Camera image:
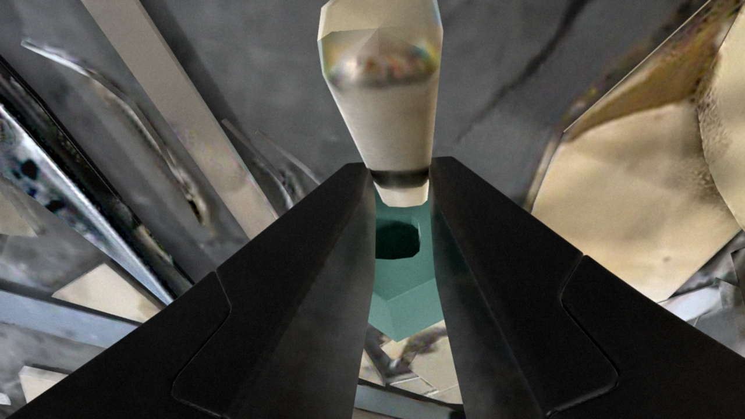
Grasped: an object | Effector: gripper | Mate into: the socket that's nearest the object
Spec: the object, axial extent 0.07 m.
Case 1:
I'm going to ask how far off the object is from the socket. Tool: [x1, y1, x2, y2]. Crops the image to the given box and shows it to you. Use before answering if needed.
[210, 10, 540, 340]
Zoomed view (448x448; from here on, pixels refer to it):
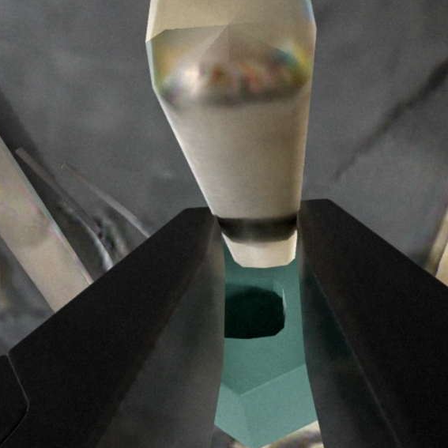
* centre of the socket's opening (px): (247, 307)
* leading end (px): (264, 242)
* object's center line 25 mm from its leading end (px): (258, 206)
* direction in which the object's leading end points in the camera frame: [0.10, 0.14, 0.98]
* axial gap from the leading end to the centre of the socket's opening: 5.8 mm
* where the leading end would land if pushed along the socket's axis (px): (265, 258)
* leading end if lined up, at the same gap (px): (245, 293)
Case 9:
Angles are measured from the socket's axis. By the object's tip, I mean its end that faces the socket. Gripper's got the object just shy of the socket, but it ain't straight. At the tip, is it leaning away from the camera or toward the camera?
Away
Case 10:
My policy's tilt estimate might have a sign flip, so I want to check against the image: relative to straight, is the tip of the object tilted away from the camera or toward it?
The tip is tilted away from the camera.
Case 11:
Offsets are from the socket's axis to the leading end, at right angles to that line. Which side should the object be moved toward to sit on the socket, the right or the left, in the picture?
left
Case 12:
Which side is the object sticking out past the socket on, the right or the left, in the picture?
right
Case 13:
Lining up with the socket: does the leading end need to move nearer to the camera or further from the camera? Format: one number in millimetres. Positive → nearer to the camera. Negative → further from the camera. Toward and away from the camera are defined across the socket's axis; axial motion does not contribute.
9.0
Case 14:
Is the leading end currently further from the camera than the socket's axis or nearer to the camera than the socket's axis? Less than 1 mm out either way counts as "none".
further
